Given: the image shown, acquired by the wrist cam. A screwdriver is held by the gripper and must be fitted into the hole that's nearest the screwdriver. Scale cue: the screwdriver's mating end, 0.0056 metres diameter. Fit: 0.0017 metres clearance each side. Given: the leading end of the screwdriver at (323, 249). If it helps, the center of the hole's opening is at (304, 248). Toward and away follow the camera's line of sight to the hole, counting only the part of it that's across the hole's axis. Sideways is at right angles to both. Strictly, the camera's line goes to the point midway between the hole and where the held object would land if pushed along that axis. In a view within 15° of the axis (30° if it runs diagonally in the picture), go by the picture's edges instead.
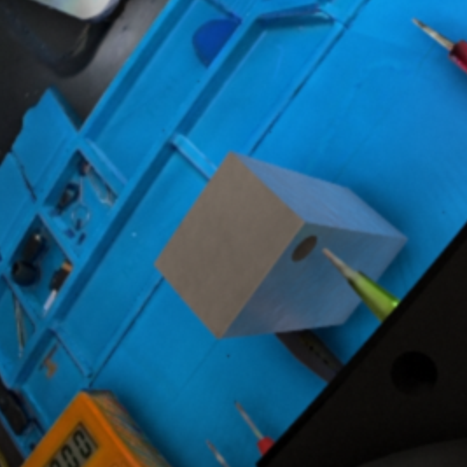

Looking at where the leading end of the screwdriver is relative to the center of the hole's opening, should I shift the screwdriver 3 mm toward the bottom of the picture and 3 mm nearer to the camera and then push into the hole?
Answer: Yes. It's already straight, so go ahead.
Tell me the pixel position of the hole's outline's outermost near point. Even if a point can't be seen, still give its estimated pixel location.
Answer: (299, 243)
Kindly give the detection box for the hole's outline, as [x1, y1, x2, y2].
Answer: [291, 235, 317, 261]
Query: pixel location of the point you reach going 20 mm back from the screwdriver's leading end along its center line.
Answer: (378, 300)
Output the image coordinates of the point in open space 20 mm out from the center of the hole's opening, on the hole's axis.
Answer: (359, 299)
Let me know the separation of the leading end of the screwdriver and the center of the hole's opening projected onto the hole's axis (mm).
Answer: 3 mm
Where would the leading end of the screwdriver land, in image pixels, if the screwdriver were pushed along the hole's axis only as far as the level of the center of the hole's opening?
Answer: (315, 242)
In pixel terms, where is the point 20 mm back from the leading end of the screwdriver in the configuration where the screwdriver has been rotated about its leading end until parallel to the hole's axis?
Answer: (379, 300)
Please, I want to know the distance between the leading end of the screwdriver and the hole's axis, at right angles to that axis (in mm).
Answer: 4 mm
